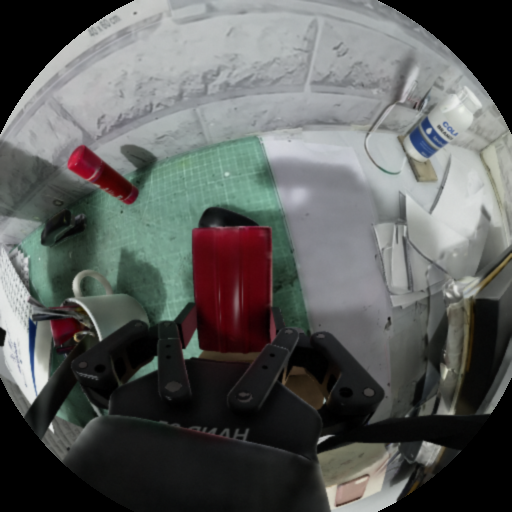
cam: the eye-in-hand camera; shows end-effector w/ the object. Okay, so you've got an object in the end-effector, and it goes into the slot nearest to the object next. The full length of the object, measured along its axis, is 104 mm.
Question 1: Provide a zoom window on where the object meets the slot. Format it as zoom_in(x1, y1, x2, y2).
zoom_in(130, 190, 360, 420)
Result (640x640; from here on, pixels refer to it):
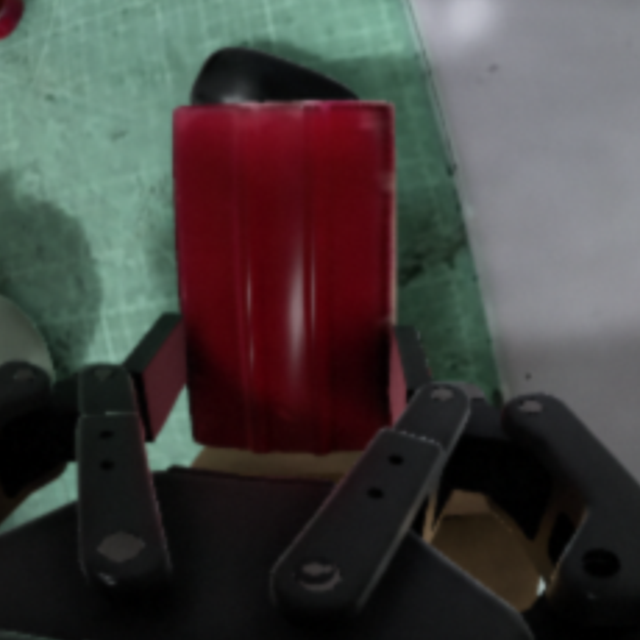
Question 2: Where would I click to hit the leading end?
(291, 452)
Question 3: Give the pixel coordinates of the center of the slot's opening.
(338, 478)
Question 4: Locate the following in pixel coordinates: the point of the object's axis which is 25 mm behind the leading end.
(287, 379)
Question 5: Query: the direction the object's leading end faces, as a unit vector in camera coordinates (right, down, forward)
[0.01, 1.00, 0.05]
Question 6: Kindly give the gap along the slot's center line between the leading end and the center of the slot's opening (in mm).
8.1
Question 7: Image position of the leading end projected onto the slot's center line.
(337, 454)
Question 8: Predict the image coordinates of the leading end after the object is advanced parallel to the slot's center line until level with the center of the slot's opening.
(292, 475)
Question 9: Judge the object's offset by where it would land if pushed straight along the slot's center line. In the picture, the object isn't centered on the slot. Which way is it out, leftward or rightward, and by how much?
Leftward, 13.9 mm
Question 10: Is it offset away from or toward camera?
Away
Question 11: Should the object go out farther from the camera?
No
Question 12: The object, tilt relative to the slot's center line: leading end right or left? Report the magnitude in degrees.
1 degree left
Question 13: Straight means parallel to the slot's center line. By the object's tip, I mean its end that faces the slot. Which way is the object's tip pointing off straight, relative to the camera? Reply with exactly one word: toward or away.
away
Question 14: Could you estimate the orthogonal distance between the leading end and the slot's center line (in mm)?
14.4
